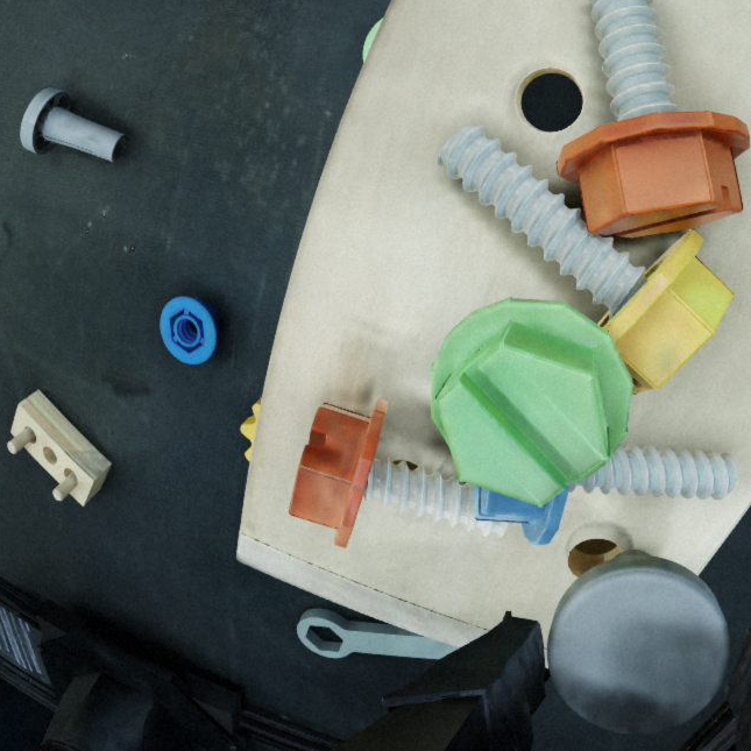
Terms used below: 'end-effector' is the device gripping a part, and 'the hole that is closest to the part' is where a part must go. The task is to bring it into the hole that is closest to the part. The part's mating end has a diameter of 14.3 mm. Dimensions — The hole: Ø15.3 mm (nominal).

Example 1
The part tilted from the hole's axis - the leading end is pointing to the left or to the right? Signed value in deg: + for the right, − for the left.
+2
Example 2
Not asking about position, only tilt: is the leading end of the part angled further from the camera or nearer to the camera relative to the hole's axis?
further
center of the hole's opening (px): (596, 560)
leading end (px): (633, 574)
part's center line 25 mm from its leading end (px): (635, 605)
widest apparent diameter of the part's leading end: 54 px
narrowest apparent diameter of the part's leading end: 51 px
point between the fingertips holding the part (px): (638, 647)
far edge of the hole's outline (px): (598, 581)
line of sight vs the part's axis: 16°
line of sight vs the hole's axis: 41°
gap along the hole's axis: 7.0 mm
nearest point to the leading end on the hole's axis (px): (597, 578)
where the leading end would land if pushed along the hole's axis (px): (631, 557)
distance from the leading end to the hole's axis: 9.4 mm
